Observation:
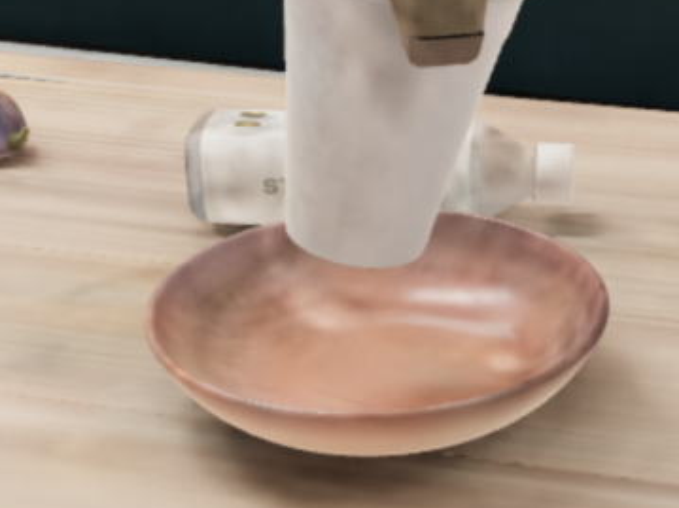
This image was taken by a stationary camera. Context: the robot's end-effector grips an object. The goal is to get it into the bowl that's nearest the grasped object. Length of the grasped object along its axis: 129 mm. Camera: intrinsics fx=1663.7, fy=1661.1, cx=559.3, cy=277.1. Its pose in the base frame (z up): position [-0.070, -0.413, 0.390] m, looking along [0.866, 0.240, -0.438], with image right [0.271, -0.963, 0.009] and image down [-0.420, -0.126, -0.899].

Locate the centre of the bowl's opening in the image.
[379, 297]

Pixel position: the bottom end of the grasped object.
[355, 235]

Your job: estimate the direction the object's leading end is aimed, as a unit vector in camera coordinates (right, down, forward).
[-0.21, 0.88, 0.43]

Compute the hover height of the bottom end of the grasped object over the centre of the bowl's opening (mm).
39

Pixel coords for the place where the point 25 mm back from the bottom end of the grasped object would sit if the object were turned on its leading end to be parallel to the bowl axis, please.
[352, 182]

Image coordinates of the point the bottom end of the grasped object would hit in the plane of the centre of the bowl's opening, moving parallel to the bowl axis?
[359, 314]

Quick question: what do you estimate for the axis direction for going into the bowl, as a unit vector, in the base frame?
[0.00, 0.00, -1.00]

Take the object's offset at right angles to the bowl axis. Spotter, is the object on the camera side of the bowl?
Yes

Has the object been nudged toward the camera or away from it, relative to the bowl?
Toward it

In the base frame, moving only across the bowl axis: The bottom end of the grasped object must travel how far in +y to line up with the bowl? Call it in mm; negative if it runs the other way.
-2

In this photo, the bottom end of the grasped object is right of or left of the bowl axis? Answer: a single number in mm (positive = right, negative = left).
-9

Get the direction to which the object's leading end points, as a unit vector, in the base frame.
[-0.06, 0.20, -0.98]

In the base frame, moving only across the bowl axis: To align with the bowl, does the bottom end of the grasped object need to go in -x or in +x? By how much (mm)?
19 mm +x

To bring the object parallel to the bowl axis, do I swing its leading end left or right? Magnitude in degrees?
12° right

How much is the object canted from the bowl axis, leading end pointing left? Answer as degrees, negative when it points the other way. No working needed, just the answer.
12

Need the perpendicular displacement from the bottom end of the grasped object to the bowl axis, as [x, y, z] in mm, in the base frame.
[18.6, -2.3, 0.0]
